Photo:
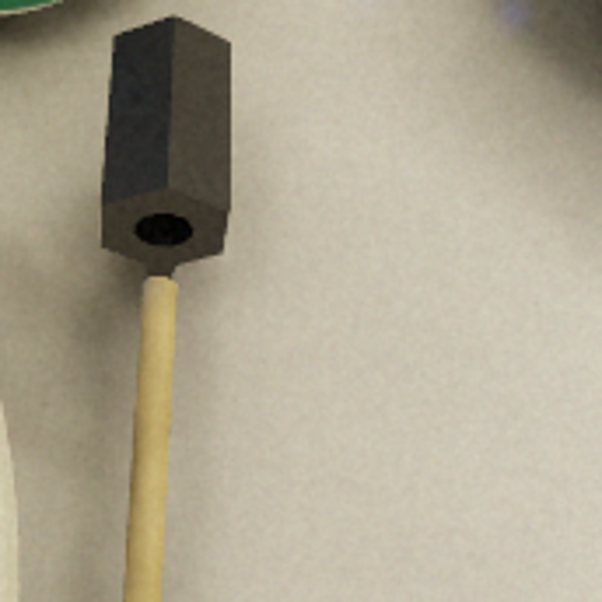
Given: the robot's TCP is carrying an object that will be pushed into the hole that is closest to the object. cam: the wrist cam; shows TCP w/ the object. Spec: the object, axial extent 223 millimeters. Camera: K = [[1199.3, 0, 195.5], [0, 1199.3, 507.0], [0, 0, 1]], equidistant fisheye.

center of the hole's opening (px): (163, 230)
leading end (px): (160, 283)
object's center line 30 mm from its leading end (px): (147, 492)
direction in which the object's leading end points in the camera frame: [0.04, -0.93, 0.37]
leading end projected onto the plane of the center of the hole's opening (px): (161, 245)
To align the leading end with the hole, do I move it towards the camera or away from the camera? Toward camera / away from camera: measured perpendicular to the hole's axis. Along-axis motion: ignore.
towards
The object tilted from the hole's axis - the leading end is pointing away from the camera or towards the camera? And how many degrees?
0 degrees
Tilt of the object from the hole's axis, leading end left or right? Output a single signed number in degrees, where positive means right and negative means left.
1
